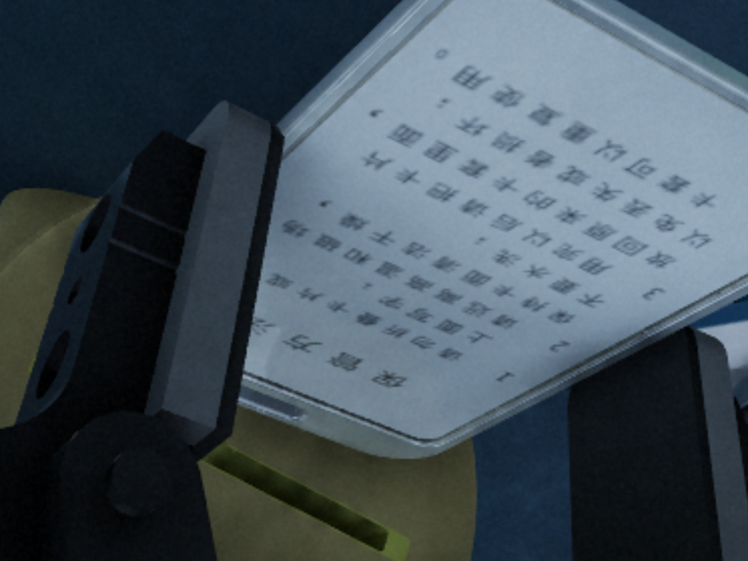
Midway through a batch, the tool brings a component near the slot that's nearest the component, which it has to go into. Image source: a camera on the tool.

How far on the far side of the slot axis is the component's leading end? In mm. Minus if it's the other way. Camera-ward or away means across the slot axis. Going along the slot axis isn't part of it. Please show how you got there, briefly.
Leading end at [249, 400], slot at [228, 460]
Gap along the axis ≈ 7.7 mm
Pushed straight in, it lands at [228, 410]
Its miss has a component of 18.0 px to the far side
Scale that way ≈ 6.27 px/mm
Offset = 18.0 / 6.27 = 2.9 mm
Answer: 2.9

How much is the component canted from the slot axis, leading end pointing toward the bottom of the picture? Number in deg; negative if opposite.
5

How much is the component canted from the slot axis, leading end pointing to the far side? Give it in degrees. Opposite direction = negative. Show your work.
Leading end at [249, 400]
50 mm back along its center line: [447, 263]
If it were straight, that would be at [427, 316]
The difference has a component of 41.6 px to the far side
At about 7.02 px/mm, that's 41.6 / 7.02 = 5.9 mm
Its tail end leans asin(5.9 / 50) = 7° that way, so its leading end points to the near side
Answer: -7

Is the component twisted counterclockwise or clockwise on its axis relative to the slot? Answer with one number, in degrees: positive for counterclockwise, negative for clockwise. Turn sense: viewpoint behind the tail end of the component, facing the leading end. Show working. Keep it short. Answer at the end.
Across its leading end, its midline runs from [104, 345] to [382, 451]
Matched to the slot, that would run from [110, 326] to [378, 470]
So it's rolled about 8° counterclockwise
Answer: 8

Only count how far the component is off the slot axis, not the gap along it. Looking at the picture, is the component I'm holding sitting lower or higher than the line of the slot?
higher

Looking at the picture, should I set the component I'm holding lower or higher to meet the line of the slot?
lower
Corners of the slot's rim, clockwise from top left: [63, 361], [389, 530], [382, 552], [51, 383]
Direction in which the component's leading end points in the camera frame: [-0.54, 0.50, 0.68]
